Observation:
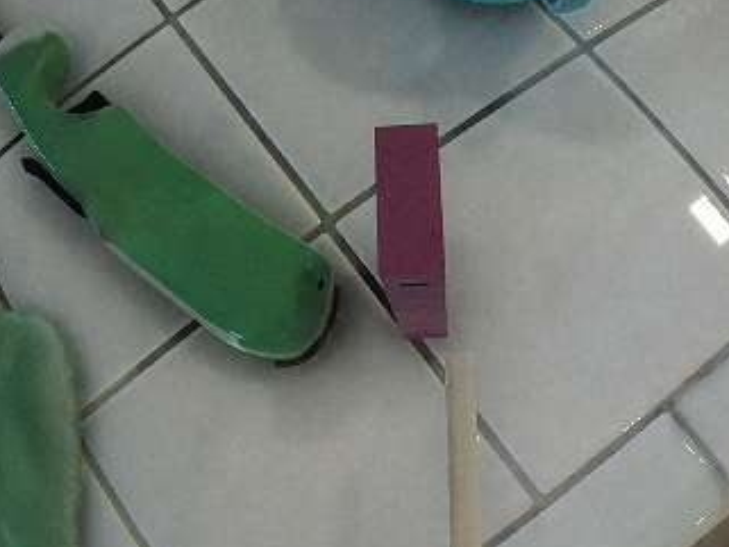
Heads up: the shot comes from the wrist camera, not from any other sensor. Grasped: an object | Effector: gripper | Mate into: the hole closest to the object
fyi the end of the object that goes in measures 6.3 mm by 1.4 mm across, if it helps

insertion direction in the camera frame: [-0.05, -0.98, 0.19]
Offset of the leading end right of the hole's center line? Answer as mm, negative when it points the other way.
8.8
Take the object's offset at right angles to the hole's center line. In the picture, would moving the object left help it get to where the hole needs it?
Yes
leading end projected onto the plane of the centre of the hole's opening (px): [455, 288]
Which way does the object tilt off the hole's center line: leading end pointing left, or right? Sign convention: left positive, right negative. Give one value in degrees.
-1.2
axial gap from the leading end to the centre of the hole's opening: 14.5 mm
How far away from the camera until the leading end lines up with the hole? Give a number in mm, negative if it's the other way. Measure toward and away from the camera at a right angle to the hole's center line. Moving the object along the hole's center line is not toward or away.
-4.5
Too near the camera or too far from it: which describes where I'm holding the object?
Too far from it.
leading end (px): [459, 352]
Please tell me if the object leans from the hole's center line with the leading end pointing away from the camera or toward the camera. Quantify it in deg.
away, 15.6°
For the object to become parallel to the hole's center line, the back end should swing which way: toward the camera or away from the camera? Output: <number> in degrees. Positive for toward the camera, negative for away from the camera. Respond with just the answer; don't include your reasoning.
-15.6
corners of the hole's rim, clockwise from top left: [398, 284], [431, 282], [431, 285], [399, 286]
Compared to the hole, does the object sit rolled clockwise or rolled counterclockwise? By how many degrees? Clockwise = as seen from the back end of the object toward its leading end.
Hard to tell from this view: somewhere between 21.0° clockwise and 16.0° counterclockwise. I'd look again from closer, or from another side.
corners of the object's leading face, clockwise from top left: [444, 352], [473, 351], [473, 353], [444, 354]
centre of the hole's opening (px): [415, 284]
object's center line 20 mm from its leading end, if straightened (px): [463, 445]
